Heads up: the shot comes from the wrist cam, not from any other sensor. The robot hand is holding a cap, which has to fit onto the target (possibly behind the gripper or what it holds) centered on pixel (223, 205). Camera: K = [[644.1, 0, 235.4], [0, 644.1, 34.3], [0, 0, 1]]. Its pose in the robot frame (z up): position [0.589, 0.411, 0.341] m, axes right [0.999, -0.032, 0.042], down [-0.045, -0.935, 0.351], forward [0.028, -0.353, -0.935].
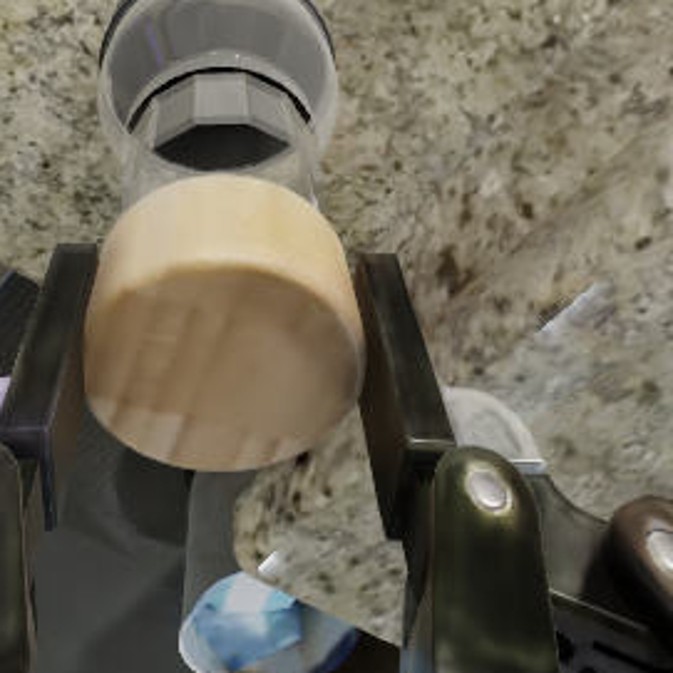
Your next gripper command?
Move the cap 10.3 mm nearer to the camera. Then guide it straight on.

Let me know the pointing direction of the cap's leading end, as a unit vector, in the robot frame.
[0.02, 0.01, -1.00]

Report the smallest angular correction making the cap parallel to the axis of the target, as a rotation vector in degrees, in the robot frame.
[-1, 1, 0]

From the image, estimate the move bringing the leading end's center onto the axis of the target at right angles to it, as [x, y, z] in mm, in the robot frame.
[0.8, 10.3, 0.0]

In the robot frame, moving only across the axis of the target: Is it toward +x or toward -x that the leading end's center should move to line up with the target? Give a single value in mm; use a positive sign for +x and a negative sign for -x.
0.8

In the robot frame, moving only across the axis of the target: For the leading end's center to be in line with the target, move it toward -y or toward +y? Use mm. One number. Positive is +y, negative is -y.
10.3

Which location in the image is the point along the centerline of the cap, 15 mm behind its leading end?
(222,337)

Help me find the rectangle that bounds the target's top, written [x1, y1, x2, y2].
[120, 115, 325, 286]

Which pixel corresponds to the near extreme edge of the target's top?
(220,113)

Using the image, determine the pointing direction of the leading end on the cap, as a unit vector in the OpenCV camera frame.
[-0.02, -0.37, 0.93]

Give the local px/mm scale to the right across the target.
4.8

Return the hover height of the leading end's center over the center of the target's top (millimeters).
9.3 mm

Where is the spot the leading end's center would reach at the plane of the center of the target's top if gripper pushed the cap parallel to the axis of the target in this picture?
(221,246)

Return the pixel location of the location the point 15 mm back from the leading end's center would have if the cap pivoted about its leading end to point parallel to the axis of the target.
(224,336)
